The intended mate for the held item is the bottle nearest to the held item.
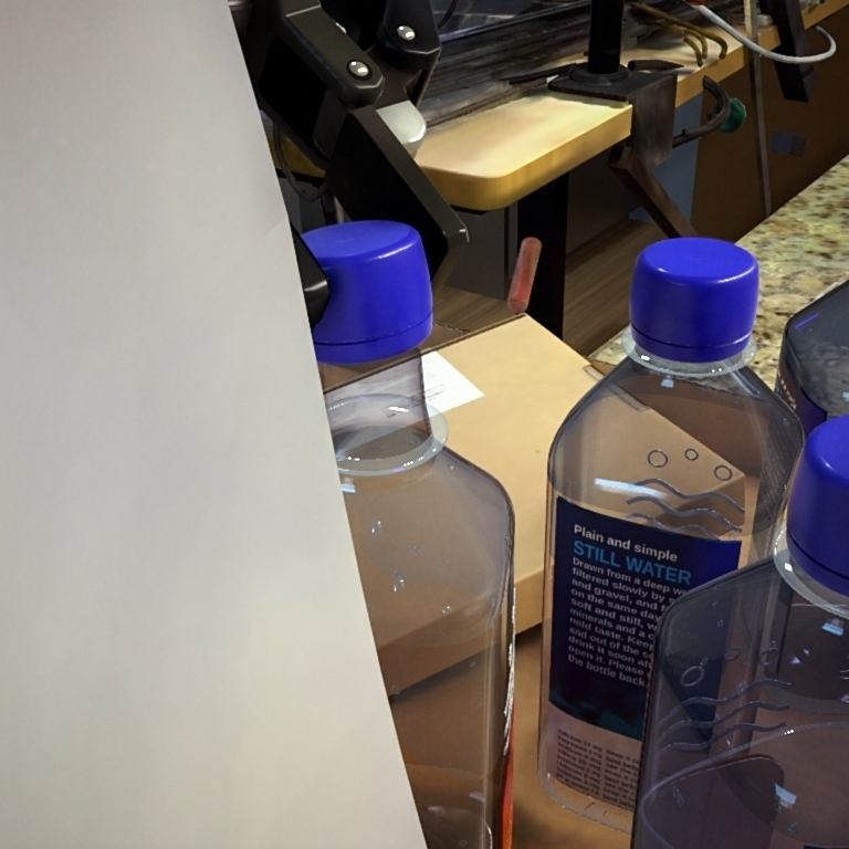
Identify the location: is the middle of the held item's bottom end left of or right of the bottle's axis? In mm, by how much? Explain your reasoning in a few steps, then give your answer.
Lower end at (364, 338), bottle at (368, 357)
Gap along the axis ≈ 4.7 mm
Pushed straight on, it lands at (365, 358)
Its miss has a component of 2.8 px left
Scale that way ≈ 4.69 px/mm
Offset = 2.8 / 4.69 = 0.6 mm
Answer: Left, 0.6 mm
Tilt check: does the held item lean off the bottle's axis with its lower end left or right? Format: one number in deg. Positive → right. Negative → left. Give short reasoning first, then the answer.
Lower end at (364, 338)
20 mm back along its center line: (349, 246)
If it were straight, that would be at (358, 249)
The difference has a component of 8.1 px left
At about 4.96 px/mm, that's 8.1 / 4.96 = 1.6 mm
Its tail end leans asin(1.6 / 20) = 5° that way, so its lower end points right
Answer: 5
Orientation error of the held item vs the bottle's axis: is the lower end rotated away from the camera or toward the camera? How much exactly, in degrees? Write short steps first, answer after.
Lower end at (364, 338)
20 mm back along its center line: (349, 246)
If it were straight, that would be at (358, 249)
The difference has a component of 3.8 px away from the camera
At about 1.83 px/mm, that's 3.8 / 1.83 = 2.1 mm
Its tail end leans asin(2.1 / 20) = 6° that way, so its lower end points toward the camera
Answer: Toward, 6°
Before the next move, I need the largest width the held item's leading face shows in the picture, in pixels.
138 px
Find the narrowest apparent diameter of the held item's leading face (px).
48 px
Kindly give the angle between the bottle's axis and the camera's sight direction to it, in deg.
63°
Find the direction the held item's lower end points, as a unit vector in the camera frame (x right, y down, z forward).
[0.12, 0.90, 0.43]
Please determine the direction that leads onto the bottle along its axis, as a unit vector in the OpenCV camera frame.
[0.03, 0.86, 0.52]
